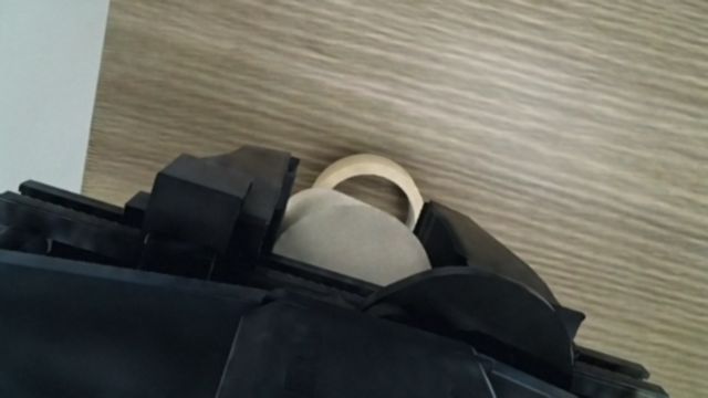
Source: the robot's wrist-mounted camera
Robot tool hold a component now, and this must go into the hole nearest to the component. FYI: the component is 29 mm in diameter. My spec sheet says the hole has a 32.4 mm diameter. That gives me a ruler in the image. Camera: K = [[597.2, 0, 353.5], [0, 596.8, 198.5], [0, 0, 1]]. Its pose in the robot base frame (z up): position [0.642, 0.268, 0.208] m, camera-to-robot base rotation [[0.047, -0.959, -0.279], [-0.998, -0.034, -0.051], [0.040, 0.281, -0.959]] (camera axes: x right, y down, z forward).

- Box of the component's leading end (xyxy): [272, 187, 365, 280]
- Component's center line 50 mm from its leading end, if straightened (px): (315, 306)
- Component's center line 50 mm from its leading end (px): (330, 257)
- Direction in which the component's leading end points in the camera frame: [-0.11, -0.05, 0.99]
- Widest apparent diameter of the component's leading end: 93 px
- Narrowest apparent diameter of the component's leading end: 92 px
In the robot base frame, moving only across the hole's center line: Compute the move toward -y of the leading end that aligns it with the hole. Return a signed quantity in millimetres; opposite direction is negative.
15.8
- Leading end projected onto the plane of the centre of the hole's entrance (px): (320, 217)
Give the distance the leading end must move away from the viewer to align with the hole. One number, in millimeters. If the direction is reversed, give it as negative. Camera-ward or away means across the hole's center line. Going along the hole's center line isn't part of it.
2.7
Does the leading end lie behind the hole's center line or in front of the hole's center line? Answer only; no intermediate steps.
In front
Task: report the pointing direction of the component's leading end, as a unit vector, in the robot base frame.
[-0.24, 0.06, -0.97]
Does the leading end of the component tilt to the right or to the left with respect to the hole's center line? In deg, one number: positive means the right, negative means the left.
-4.9
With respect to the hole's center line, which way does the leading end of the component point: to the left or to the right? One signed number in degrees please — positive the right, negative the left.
-4.9
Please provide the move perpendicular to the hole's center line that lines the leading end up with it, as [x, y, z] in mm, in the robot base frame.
[-0.9, -15.8, 0.0]
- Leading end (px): (319, 234)
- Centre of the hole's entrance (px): (366, 221)
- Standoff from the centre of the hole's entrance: 17.2 mm
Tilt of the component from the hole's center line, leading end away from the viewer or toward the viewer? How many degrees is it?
Away, 13.3°
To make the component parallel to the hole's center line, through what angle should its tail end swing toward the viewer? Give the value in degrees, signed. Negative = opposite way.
-13.3
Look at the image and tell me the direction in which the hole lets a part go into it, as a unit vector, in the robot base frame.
[0.00, 0.00, -1.00]
